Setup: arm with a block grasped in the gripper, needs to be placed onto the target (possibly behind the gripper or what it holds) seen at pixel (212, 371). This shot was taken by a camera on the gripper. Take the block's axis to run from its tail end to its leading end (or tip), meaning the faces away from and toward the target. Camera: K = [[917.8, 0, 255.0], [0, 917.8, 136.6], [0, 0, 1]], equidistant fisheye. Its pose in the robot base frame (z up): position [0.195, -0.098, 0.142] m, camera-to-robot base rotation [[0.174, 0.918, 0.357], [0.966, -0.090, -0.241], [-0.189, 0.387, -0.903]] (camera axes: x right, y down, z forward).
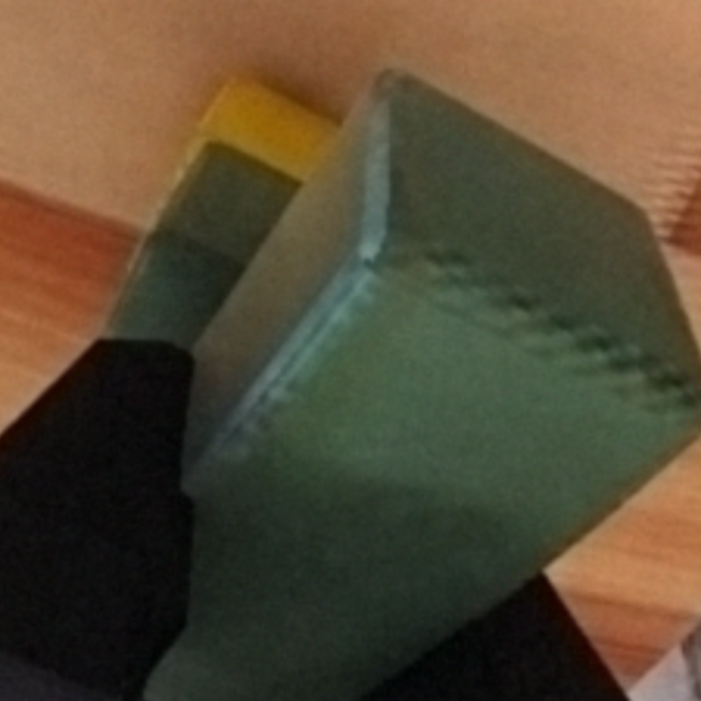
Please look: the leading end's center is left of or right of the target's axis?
right
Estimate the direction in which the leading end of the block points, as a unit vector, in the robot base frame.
[-0.08, -0.05, -1.00]
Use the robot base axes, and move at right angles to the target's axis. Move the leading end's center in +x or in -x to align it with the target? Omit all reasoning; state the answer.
-x
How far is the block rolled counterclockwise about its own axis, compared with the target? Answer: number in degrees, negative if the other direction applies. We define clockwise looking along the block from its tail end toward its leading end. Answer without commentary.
-8
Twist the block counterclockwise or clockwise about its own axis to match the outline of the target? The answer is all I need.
counterclockwise
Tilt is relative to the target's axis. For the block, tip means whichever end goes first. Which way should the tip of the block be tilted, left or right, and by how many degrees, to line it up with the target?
Right, 4 degrees
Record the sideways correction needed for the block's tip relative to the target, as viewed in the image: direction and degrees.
Right, 4°
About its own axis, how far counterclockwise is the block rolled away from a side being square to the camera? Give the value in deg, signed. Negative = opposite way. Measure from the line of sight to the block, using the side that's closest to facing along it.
-24
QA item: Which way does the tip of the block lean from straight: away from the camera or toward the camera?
The tip leans 3° toward the camera.
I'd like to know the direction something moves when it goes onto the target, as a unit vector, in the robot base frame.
[0.00, 0.00, -1.00]
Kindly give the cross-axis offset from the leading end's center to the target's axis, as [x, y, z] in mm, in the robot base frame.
[-2.5, -10.8, 0.0]
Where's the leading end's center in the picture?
(292, 428)
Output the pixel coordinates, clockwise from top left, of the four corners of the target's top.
(135, 226), (375, 330), (280, 491), (72, 402)
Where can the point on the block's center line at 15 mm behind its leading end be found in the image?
(278, 530)
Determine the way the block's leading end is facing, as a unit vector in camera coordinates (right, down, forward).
[0.13, -0.45, 0.88]
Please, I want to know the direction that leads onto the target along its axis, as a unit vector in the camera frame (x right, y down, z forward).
[0.19, -0.39, 0.90]
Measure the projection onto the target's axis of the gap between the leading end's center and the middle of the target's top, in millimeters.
8
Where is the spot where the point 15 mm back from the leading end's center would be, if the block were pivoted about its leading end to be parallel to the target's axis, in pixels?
(269, 523)
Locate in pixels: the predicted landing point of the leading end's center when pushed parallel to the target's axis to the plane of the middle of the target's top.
(303, 385)
